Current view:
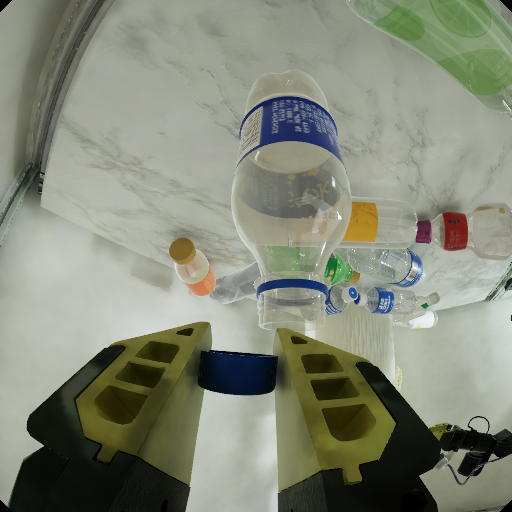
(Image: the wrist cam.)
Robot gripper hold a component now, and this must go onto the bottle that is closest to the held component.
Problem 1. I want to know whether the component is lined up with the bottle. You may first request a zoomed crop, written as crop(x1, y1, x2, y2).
crop(60, 200, 330, 470)
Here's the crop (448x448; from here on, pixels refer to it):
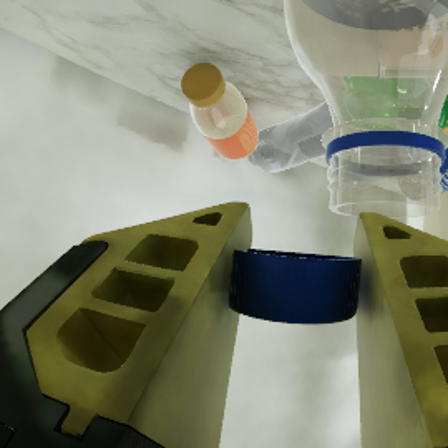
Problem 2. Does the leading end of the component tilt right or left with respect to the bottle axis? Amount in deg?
Left, 0.1 degrees
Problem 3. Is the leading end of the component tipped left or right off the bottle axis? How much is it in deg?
Left, 0.1 degrees
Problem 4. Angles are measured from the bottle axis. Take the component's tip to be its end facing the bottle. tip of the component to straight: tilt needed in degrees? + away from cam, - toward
+4.2°
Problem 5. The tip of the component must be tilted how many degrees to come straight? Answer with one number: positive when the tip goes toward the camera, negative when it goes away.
-4.2°
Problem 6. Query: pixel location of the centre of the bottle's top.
(384, 211)
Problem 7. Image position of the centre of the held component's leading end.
(295, 254)
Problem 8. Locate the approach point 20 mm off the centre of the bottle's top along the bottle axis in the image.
(380, 299)
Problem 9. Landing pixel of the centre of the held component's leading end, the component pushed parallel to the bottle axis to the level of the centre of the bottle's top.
(299, 203)
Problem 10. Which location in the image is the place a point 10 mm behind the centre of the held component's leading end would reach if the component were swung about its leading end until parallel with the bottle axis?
(291, 300)
